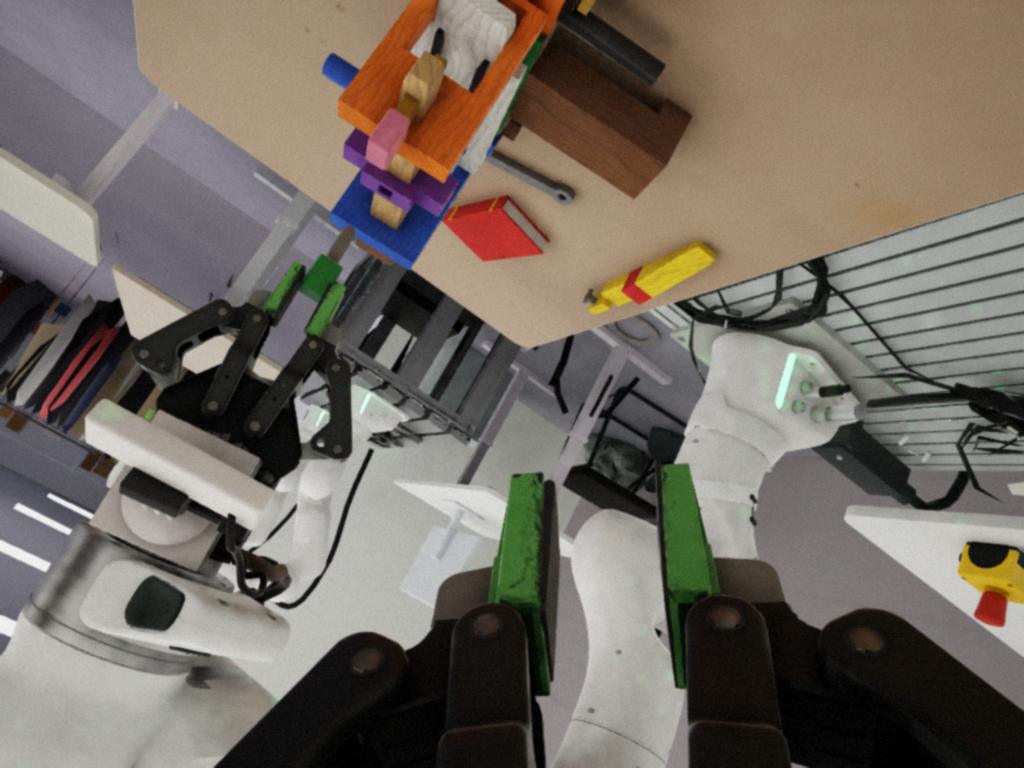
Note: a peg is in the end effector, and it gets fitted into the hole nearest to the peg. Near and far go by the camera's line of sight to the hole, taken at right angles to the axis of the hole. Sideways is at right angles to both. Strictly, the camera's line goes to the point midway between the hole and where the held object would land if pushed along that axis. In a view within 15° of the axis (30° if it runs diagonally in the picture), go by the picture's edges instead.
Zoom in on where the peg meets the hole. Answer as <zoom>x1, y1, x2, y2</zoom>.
<zoom>310, 160, 420, 270</zoom>
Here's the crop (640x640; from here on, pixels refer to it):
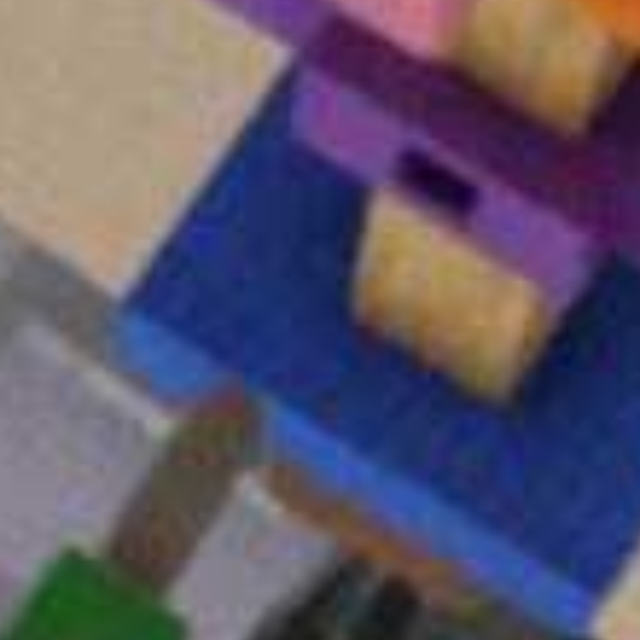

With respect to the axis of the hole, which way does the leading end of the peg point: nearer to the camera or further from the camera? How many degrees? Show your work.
Leading end at [239, 396]
30 mm back along its center line: [106, 615]
If it were straight, that would be at [91, 613]
The difference has a component of 5.7 px nearer to the camera
At about 2.94 px/mm, that's 5.7 / 2.94 = 1.9 mm
Its back end leans asin(1.9 / 30) = 4° that way, so its leading end points further from the camera
Answer: Further, 4°

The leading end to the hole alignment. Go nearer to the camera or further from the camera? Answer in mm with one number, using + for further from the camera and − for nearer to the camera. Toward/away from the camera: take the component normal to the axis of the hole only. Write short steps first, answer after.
Leading end at [239, 396], hole at [437, 186]
Gap along the axis ≈ 32.4 mm
Pushed straight in, it lands at [392, 171]
Its miss has a component of 15.3 px further from the camera
Scale that way ≈ 3.88 px/mm
Offset = 15.3 / 3.88 = 3.9 mm
Answer: -3.9
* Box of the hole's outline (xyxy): [397, 143, 479, 227]
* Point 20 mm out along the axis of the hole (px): [344, 324]
